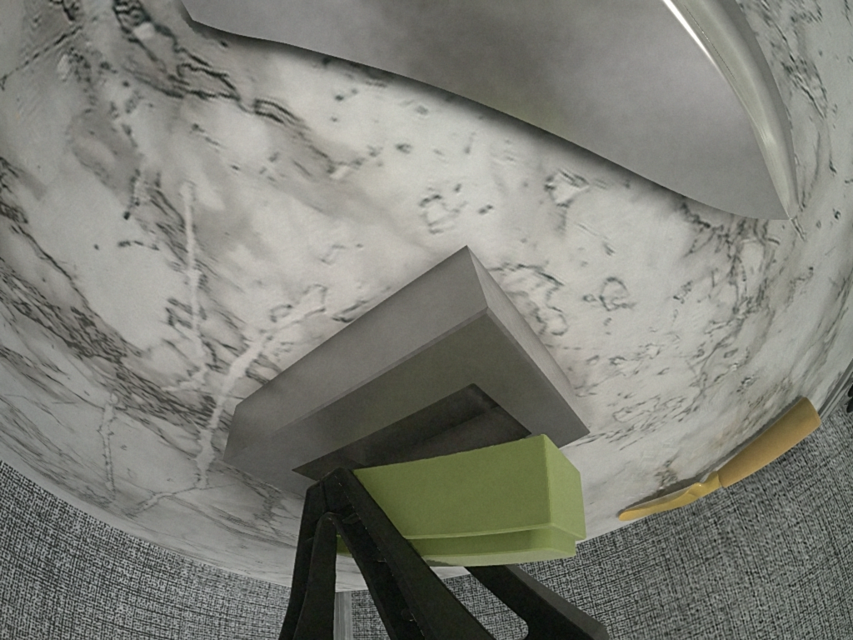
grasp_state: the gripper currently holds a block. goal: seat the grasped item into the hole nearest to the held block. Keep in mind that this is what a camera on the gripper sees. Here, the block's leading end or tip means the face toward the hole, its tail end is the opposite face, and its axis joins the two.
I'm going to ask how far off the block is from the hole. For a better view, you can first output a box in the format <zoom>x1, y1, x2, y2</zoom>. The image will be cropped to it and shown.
<zoom>170, 170, 640, 640</zoom>
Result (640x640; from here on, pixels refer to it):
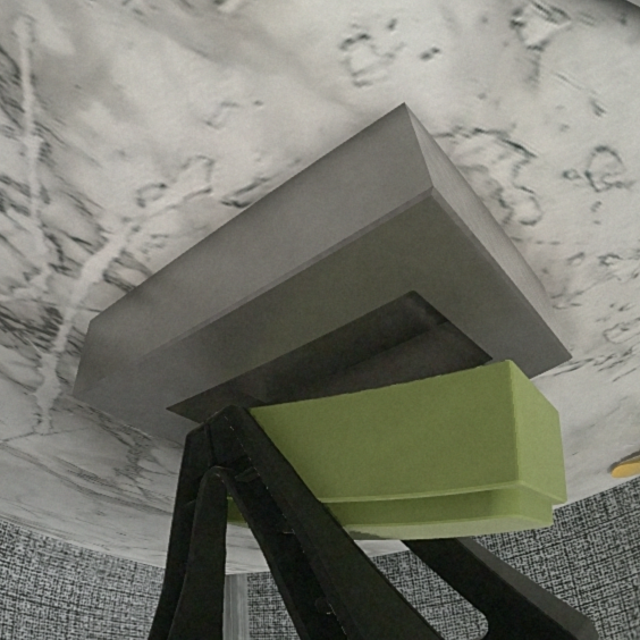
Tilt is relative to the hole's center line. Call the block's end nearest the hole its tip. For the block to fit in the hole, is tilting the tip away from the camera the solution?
Yes
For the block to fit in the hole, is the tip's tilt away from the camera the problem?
No
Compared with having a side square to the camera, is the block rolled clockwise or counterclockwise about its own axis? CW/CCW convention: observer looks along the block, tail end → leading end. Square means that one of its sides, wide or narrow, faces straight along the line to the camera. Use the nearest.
counterclockwise
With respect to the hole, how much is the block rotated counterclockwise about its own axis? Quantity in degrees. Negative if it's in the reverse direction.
-2.8
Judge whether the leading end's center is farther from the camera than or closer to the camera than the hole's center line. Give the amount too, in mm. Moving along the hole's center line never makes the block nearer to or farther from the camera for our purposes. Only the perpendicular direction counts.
closer, 0.5 mm
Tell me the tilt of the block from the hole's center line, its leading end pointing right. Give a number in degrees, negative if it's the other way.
9.1
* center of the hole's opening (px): [322, 391]
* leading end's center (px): [382, 419]
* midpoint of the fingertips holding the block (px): [276, 437]
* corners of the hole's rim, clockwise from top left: [164, 408], [413, 289], [494, 359], [266, 449]
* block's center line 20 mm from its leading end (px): [378, 517]
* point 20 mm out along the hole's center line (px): [329, 482]
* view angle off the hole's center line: 62.8°
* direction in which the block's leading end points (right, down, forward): [0.06, -0.75, 0.66]
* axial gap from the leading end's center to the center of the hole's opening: 8.1 mm
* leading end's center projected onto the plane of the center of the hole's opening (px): [377, 384]
